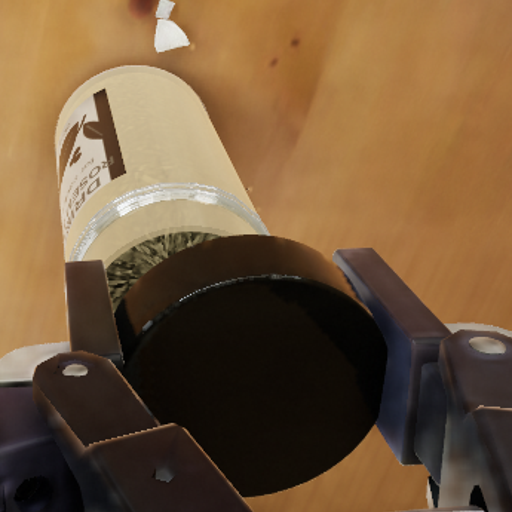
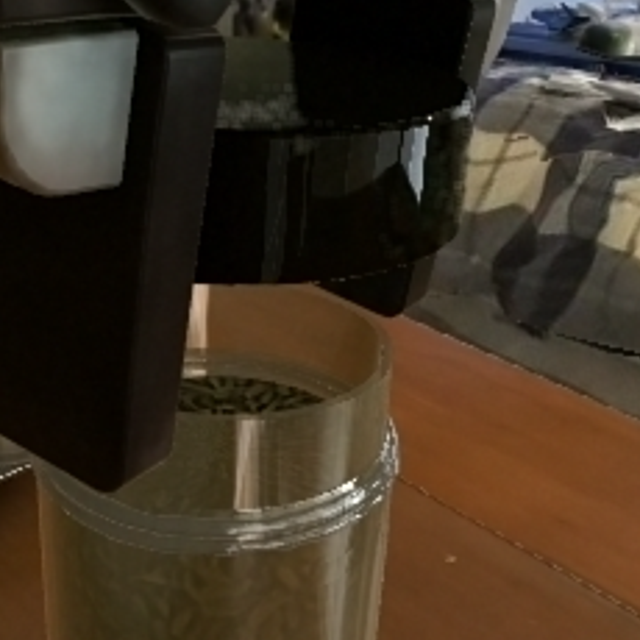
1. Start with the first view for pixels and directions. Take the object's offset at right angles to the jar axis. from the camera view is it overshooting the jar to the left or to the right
to the right

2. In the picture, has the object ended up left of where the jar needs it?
No

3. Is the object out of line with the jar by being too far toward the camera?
Yes

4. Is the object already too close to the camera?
Yes
